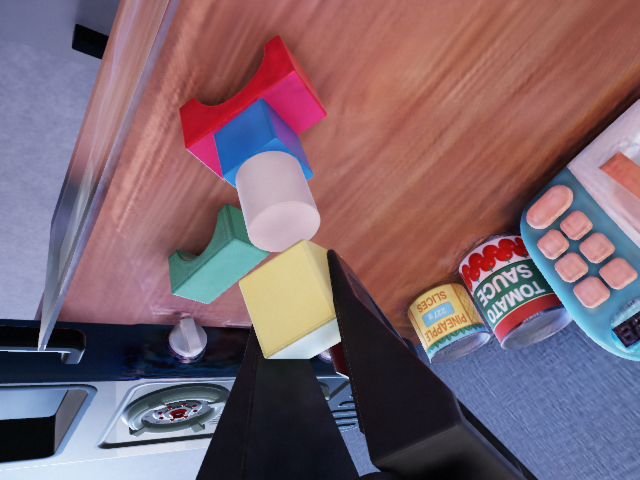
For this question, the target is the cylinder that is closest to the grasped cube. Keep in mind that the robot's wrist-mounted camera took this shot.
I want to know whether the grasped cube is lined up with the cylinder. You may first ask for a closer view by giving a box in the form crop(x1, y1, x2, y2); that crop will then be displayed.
crop(180, 150, 400, 370)
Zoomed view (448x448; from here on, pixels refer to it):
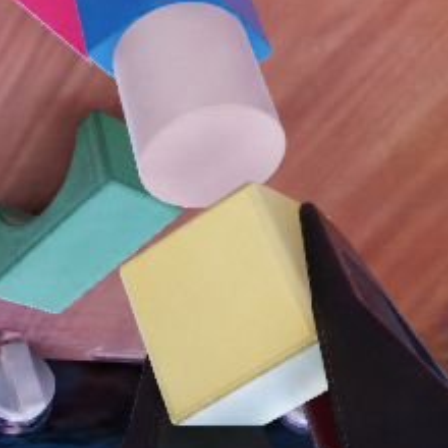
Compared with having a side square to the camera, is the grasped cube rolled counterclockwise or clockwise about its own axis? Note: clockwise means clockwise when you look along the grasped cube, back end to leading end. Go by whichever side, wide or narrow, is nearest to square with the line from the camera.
Counterclockwise
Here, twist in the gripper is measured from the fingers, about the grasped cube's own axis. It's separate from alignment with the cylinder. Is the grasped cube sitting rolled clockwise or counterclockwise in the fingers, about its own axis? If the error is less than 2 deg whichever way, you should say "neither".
neither
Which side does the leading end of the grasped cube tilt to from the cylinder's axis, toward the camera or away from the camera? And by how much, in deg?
Toward, 11 deg
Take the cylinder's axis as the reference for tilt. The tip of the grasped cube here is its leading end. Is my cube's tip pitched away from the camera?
No.
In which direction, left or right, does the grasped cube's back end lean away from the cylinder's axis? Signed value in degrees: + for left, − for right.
-5
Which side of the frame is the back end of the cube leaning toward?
Right
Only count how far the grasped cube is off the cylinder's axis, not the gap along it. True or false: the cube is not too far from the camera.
True
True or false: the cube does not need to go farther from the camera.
False
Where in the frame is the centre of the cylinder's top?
(214,160)
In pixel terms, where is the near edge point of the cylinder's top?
(199,110)
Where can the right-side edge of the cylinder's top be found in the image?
(286,138)
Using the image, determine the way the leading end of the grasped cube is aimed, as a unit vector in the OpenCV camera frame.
[-0.39, -0.82, 0.42]
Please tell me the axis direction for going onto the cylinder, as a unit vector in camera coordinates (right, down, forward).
[-0.28, -0.75, 0.60]
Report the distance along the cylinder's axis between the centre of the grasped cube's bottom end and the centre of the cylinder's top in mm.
19.7 mm
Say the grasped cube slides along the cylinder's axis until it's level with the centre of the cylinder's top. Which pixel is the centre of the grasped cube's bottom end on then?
(203,156)
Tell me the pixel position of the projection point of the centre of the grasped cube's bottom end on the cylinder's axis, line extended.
(239,242)
